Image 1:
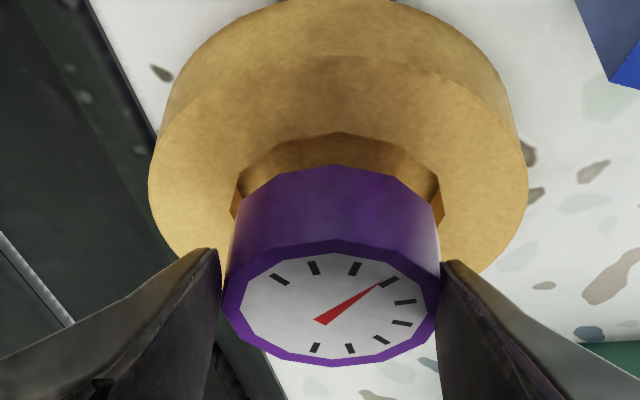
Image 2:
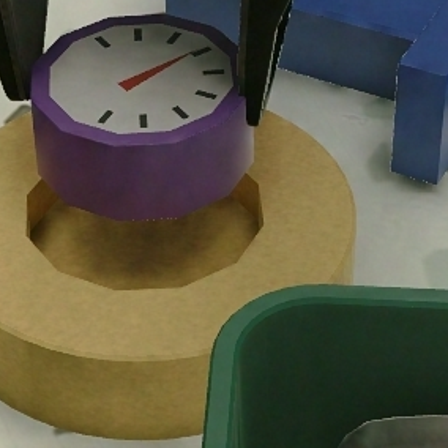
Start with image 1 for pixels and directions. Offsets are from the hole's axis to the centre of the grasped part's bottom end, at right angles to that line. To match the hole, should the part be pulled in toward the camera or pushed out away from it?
Pushed out
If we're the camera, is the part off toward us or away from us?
toward us
